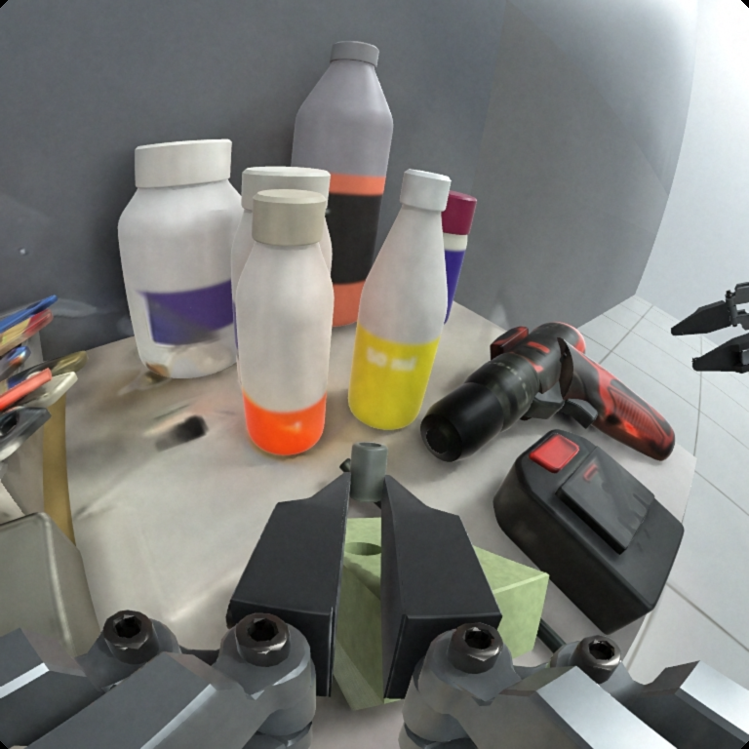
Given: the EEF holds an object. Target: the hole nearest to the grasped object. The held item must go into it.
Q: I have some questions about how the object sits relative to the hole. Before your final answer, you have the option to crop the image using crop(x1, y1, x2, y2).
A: crop(250, 430, 450, 630)
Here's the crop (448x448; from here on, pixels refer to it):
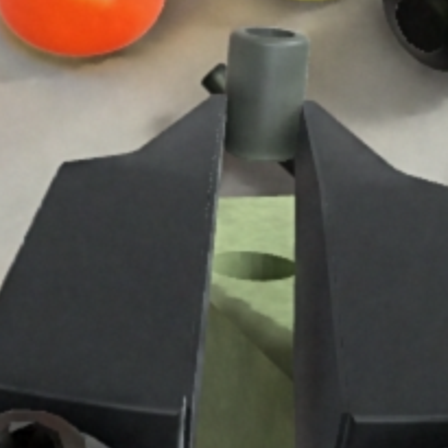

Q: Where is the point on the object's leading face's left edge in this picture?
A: (219, 146)

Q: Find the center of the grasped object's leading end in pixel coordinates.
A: (259, 150)

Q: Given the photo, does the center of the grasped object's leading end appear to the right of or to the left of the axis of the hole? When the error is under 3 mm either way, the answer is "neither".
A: neither

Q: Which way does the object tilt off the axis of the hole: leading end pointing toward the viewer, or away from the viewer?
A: away

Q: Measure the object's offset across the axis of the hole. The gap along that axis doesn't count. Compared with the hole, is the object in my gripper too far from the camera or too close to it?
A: It's too close to the camera.

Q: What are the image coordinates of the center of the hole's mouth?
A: (252, 265)

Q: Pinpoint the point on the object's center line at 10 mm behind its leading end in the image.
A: (266, 71)

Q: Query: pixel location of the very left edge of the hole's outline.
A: (205, 261)

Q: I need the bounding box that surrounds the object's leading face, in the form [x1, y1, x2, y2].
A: [219, 137, 299, 164]

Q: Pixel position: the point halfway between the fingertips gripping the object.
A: (261, 112)

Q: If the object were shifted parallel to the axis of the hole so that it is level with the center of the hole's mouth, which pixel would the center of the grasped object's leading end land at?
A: (249, 277)

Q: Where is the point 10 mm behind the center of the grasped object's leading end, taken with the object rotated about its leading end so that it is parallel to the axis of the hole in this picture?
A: (265, 69)

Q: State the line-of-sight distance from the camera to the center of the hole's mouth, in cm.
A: 10.8 cm

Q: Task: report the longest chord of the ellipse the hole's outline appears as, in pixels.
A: 94

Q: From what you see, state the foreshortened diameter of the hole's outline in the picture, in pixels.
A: 29

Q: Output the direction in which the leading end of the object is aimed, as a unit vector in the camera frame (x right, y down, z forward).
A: [-0.09, 1.00, -0.01]
